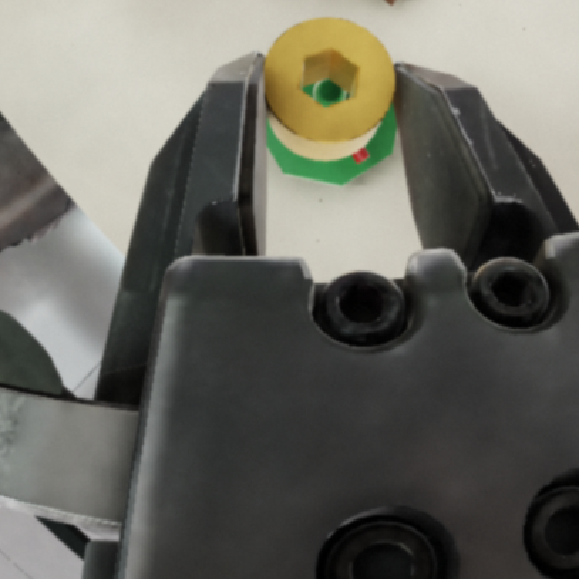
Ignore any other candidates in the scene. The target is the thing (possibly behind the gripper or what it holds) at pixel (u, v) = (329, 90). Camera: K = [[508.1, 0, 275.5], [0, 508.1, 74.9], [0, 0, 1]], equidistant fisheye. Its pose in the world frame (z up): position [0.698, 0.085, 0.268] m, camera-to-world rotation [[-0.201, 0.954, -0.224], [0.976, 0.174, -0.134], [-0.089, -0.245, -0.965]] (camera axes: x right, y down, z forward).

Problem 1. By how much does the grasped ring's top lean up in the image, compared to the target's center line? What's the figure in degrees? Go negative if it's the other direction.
7
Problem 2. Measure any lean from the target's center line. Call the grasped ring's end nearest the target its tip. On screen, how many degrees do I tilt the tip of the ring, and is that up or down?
7°, up
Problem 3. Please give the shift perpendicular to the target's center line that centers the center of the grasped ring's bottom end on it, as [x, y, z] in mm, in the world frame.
[-7.3, 0.2, 0.0]
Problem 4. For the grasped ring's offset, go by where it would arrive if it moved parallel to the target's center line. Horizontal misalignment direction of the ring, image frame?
left
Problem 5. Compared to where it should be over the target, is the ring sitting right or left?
left
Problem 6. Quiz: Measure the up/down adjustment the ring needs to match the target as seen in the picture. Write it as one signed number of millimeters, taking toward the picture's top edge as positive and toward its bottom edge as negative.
+7.1 mm
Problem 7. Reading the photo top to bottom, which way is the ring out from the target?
Toward the bottom
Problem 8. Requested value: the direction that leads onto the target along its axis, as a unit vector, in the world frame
[0.00, 0.00, -1.00]
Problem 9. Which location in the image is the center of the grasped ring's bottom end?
(324, 104)
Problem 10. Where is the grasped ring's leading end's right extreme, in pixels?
(381, 103)
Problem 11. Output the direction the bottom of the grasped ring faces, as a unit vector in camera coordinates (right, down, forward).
[0.03, 0.36, 0.93]
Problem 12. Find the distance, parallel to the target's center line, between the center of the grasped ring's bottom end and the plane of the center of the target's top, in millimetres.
Unclear when looking along the axis: roughly 10 to 25 mm. A look from the side would settle it.
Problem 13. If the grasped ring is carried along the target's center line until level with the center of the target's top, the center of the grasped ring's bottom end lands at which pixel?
(324, 117)
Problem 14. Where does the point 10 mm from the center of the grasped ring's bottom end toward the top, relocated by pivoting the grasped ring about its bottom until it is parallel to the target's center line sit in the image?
(324, 94)
